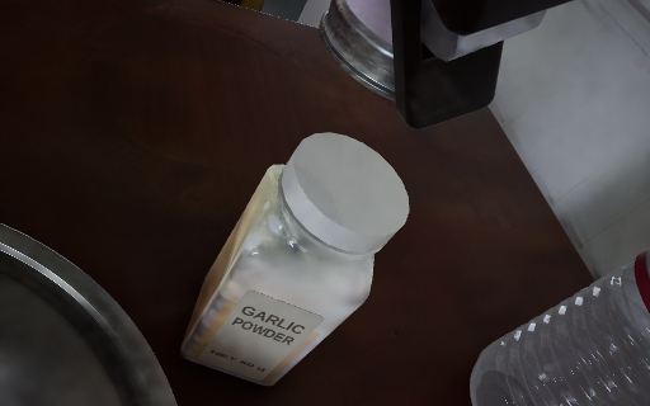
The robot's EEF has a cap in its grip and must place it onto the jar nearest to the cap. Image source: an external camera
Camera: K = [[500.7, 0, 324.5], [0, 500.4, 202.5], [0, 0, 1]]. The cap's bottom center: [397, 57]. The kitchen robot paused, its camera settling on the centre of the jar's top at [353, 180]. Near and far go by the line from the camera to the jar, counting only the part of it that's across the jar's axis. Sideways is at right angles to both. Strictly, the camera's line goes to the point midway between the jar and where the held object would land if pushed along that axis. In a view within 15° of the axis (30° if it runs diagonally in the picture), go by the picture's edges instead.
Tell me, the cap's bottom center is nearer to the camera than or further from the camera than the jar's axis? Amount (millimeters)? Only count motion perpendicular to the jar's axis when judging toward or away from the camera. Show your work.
Bottom at [397, 57], jar at [353, 180]
Gap along the axis ≈ 34.1 mm
Pushed straight on, it lands at [336, 144]
Its miss has a component of 18.9 px further from the camera
Scale that way ≈ 2.01 px/mm
Offset = 18.9 / 2.01 = 9.4 mm
Answer: Further, 9.4 mm

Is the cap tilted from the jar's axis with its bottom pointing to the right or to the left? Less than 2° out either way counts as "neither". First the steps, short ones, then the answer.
Bottom at [397, 57]
10 mm back along its center line: [416, 23]
If it were straight, that would be at [419, 25]
The difference has a component of 4.3 px to the left
At about 4.05 px/mm, that's 4.3 / 4.05 = 1.1 mm
Its top leans asin(1.1 / 10) = 6° that way, so its bottom points to the right
Answer: Right
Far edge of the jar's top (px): [374, 150]
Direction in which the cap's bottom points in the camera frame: [-0.35, 0.64, 0.68]
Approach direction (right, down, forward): [-0.45, 0.59, 0.67]
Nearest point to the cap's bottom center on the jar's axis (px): [421, 95]
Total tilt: 6°
